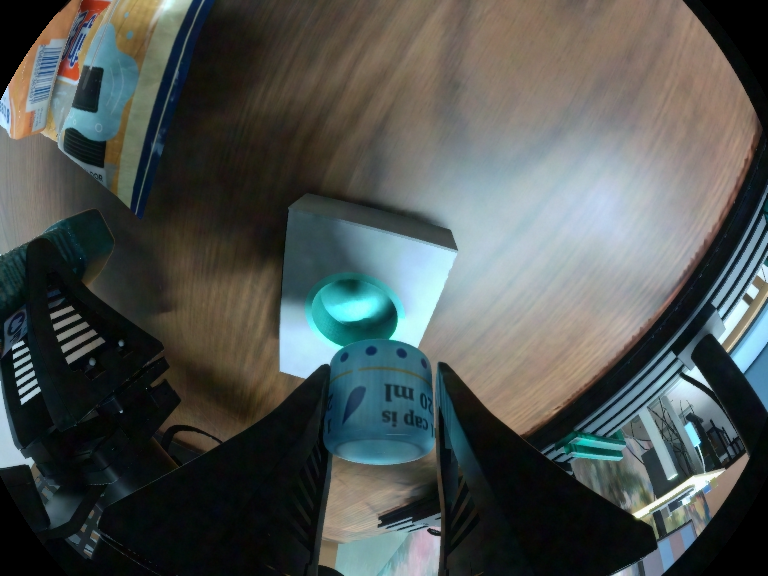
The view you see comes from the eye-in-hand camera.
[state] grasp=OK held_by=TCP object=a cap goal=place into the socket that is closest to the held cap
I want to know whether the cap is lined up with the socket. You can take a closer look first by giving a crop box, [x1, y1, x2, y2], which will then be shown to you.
[240, 220, 550, 530]
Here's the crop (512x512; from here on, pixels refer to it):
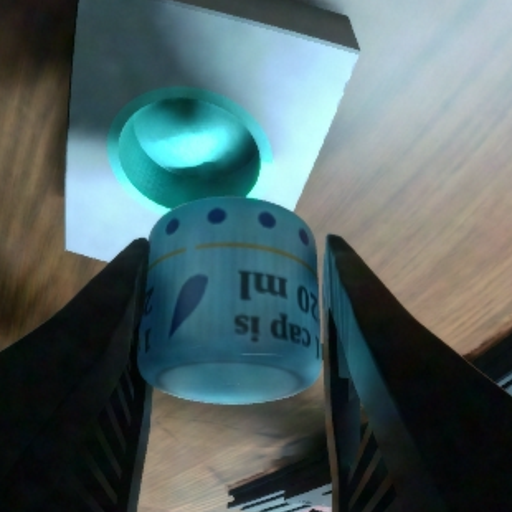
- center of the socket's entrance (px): (188, 160)
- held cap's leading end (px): (231, 244)
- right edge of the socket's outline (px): (259, 174)
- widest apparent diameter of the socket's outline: 144 px
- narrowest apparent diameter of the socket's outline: 113 px
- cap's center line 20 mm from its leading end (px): (230, 333)
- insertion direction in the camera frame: [0.08, -0.52, 0.85]
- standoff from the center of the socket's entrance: 29 mm
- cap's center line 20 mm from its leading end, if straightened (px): (221, 325)
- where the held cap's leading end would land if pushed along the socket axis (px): (242, 159)
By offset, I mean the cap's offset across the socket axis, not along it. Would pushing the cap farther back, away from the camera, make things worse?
No
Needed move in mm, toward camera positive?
-4 mm
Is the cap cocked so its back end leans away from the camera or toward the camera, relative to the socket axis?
away
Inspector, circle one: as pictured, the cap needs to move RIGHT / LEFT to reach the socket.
Left
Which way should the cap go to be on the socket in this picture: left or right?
left
